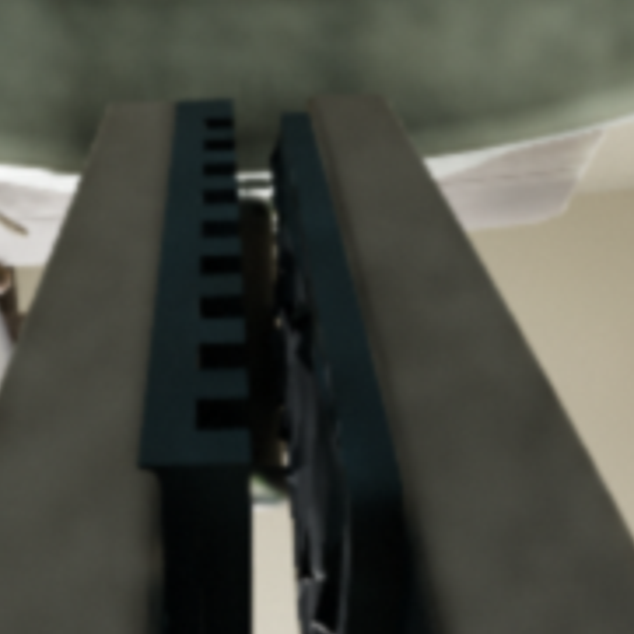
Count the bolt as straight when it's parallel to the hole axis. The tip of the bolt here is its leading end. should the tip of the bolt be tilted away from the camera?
no
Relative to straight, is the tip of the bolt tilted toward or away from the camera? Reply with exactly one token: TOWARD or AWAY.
AWAY
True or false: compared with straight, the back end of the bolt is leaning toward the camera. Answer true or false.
true
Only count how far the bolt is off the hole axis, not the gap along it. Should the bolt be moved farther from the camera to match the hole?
Yes
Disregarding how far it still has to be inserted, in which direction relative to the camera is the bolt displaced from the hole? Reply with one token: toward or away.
toward
